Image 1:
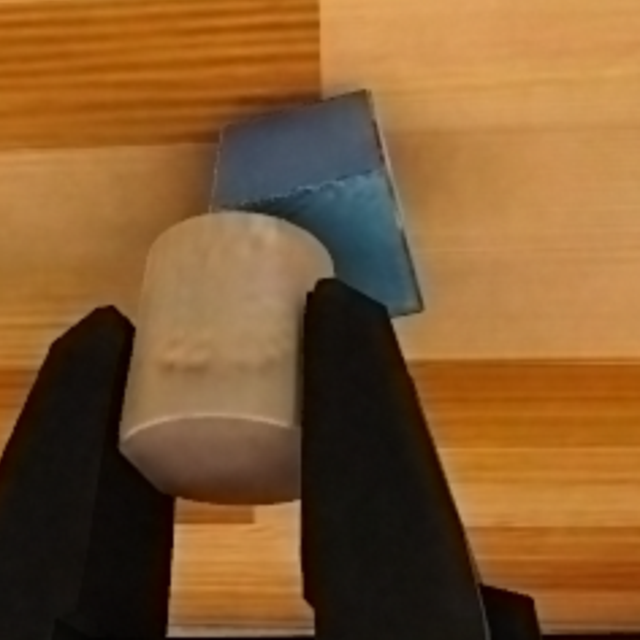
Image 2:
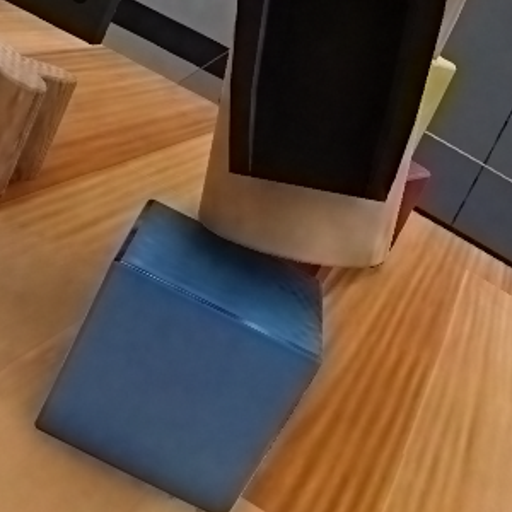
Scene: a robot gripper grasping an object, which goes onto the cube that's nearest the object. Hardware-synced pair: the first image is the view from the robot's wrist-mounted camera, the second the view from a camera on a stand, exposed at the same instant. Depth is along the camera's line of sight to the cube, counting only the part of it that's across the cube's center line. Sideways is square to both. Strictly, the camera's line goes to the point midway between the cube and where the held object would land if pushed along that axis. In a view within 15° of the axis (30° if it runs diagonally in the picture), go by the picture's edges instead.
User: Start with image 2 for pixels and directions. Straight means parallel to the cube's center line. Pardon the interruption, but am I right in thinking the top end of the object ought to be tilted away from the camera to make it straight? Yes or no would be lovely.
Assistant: No

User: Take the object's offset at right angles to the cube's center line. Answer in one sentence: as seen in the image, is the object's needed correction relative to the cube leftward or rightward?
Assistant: Its needed correction is leftward.

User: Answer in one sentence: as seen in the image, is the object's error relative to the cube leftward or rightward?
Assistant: Its error is rightward.

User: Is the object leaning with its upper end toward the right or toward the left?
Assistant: Its upper end is leaning toward the left.

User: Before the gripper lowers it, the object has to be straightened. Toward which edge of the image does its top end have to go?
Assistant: Right

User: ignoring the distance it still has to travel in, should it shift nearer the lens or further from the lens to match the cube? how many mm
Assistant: nearer the lens, 12 mm
